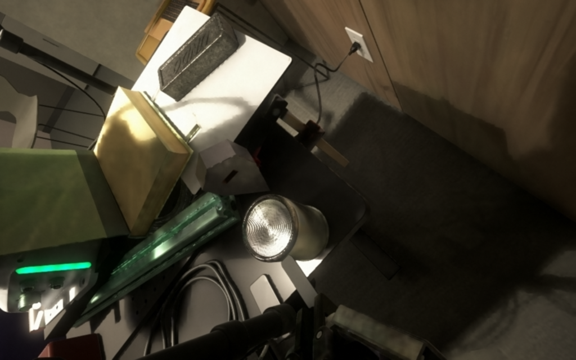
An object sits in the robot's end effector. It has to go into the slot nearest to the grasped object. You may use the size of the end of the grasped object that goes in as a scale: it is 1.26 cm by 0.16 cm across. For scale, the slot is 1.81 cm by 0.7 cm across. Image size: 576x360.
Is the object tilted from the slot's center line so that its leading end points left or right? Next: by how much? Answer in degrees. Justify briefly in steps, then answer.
Leading end at (285,258)
30 mm back along its center line: (306,289)
If it were straight, that would be at (303,291)
The difference has a component of 3.6 px right
At about 1.31 px/mm, that's 3.6 / 1.31 = 2.7 mm
Its back end leans asin(2.7 / 30) = 5° that way, so its leading end points left
So: Left, 5°
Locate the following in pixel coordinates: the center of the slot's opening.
(230,177)
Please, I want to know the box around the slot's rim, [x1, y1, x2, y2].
[222, 170, 237, 183]
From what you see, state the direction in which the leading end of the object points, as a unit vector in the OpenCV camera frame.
[-0.56, -0.64, 0.52]
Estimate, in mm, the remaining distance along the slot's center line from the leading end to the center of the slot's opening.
106.7 mm
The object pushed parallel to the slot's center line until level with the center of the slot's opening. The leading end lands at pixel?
(235,170)
